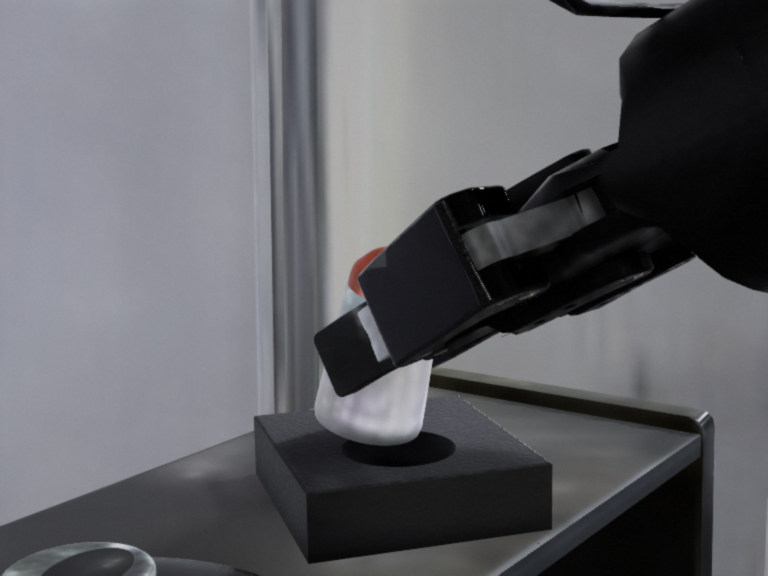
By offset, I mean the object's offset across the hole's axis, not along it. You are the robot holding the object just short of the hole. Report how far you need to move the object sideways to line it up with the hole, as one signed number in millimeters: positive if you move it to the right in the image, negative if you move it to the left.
+10 mm
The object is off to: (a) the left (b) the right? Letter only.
a
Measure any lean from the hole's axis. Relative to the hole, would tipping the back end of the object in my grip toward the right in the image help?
No
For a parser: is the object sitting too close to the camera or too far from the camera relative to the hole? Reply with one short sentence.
It is too far from the camera.
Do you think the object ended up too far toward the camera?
No
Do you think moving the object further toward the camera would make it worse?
No
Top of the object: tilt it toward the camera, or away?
Away
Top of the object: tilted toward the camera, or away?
Toward
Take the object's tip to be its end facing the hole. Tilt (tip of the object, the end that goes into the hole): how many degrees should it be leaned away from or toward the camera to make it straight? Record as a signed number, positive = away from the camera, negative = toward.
-9°
